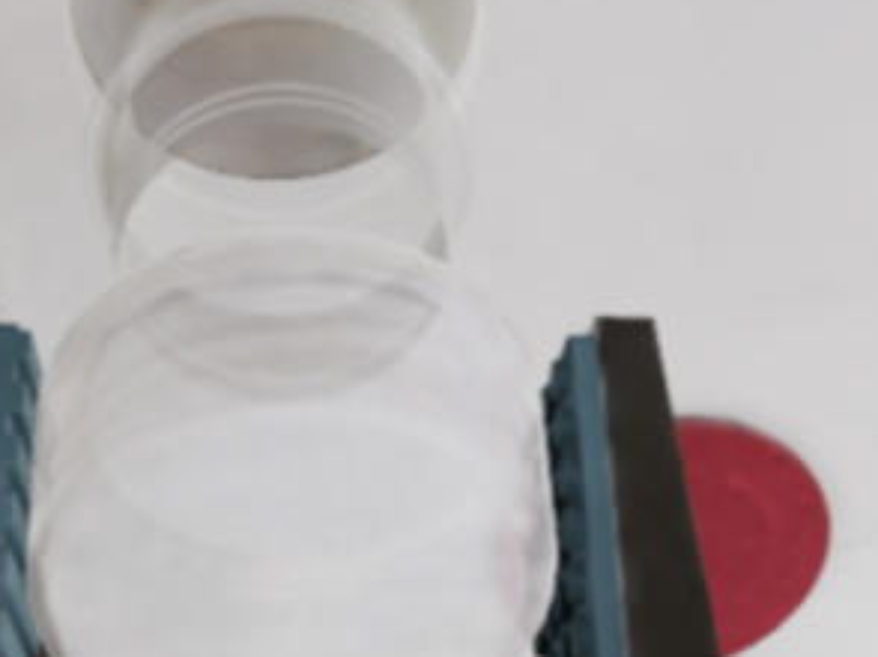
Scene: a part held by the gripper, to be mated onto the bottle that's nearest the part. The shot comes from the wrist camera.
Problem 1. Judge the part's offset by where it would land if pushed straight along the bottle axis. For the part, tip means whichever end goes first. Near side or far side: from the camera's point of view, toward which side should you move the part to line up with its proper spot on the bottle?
Near side
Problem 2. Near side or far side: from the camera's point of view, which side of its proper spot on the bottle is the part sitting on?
Far side
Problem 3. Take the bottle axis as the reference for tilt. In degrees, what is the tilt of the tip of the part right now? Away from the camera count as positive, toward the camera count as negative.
-5°
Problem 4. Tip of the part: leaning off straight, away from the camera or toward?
Toward
